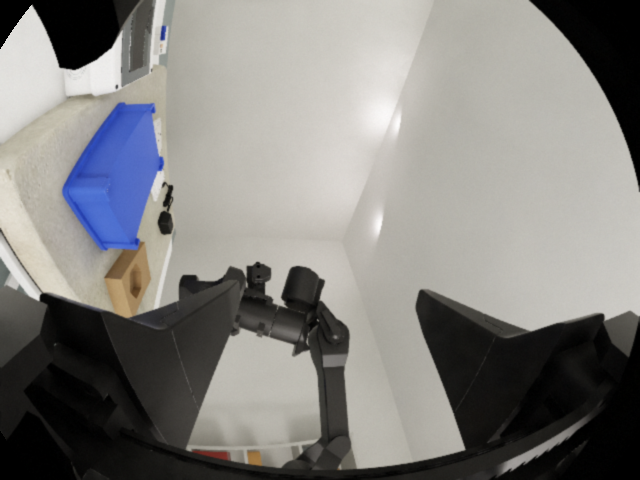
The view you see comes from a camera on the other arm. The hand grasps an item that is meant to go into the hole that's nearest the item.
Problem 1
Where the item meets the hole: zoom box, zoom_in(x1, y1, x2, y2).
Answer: zoom_in(100, 230, 200, 330)
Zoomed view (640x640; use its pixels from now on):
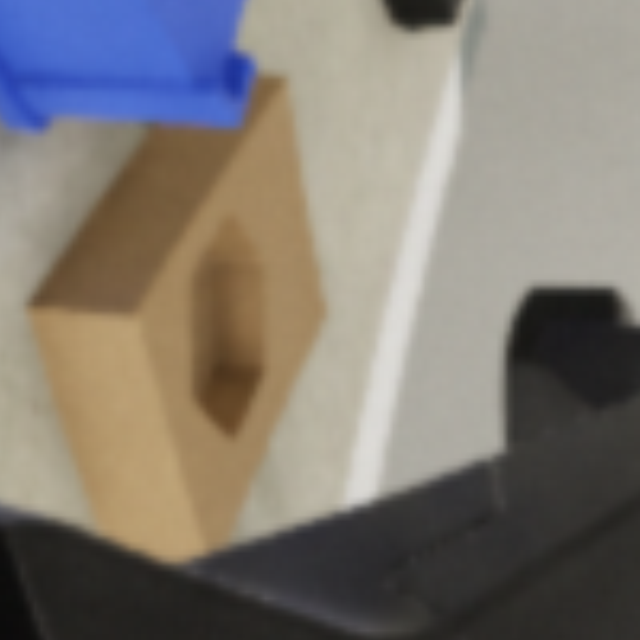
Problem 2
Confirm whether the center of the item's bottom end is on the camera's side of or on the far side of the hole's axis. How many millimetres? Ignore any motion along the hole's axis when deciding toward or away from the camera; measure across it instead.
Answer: Can't tell exactly from this view: probably between 21 mm to the camera's side and 0 mm. A closer look or another angle would help.
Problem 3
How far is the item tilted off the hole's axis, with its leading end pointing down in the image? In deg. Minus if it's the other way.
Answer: 1.6
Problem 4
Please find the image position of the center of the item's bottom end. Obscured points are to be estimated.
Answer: (524, 398)
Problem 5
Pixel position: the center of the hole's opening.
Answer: (229, 326)
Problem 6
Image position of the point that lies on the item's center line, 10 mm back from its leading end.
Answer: (559, 399)
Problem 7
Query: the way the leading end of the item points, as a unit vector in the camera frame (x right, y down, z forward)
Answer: [-0.96, -0.02, -0.30]
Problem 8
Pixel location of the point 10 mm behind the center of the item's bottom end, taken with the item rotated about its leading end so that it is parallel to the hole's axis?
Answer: (559, 400)
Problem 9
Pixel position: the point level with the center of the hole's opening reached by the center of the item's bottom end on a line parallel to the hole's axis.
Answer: (218, 375)
